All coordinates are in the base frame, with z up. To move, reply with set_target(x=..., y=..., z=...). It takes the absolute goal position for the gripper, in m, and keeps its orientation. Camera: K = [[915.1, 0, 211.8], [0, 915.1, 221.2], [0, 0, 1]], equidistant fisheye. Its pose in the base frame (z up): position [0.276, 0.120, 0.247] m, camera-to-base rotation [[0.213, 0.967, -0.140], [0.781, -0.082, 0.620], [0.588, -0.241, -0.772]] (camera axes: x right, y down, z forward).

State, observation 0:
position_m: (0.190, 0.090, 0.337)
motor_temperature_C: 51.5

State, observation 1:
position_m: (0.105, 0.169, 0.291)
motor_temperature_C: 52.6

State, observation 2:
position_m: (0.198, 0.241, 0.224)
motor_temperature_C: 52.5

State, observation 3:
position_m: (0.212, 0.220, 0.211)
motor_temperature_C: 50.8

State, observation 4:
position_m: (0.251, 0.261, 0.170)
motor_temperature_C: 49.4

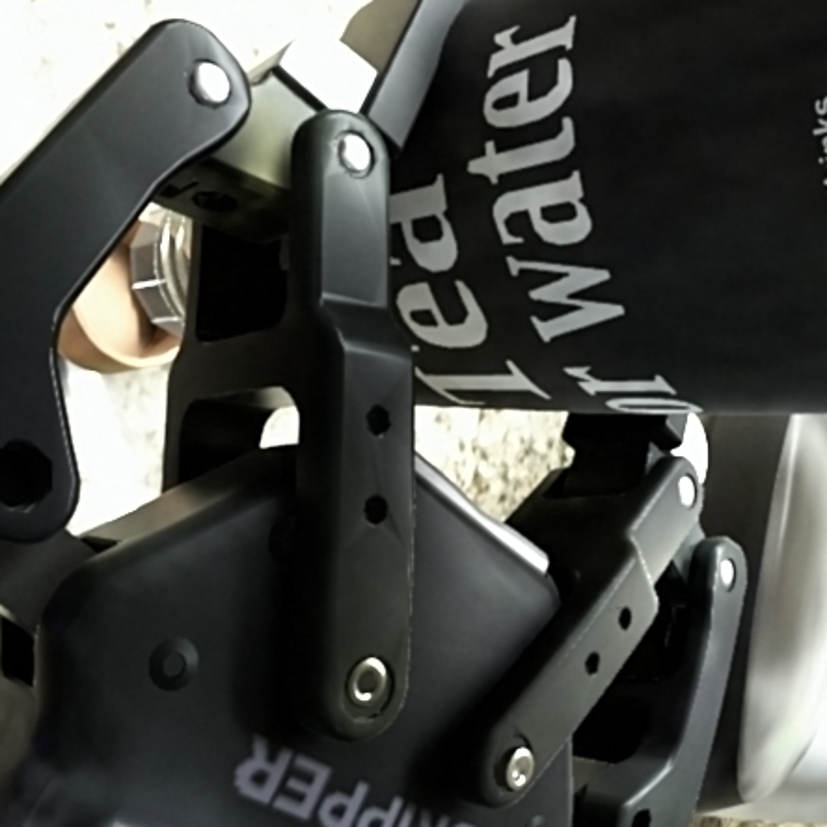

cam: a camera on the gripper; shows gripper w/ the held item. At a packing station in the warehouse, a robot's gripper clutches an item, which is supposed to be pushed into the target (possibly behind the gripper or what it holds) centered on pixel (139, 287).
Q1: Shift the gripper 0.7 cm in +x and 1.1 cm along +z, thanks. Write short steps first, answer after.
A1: Now at (0.251, 0.261, 0.170)
Move by (0.007, 0.000, 0.011)
x: 0.251 + 0.007 = 0.258
y: 0.261 + 0.000 = 0.261
z: 0.170 + 0.011 = 0.181
=> set_target(x=0.258, y=0.261, z=0.181)
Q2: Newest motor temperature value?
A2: 49.4 C
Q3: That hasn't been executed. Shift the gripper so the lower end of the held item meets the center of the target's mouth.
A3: set_target(x=0.251, y=0.260, z=0.140)
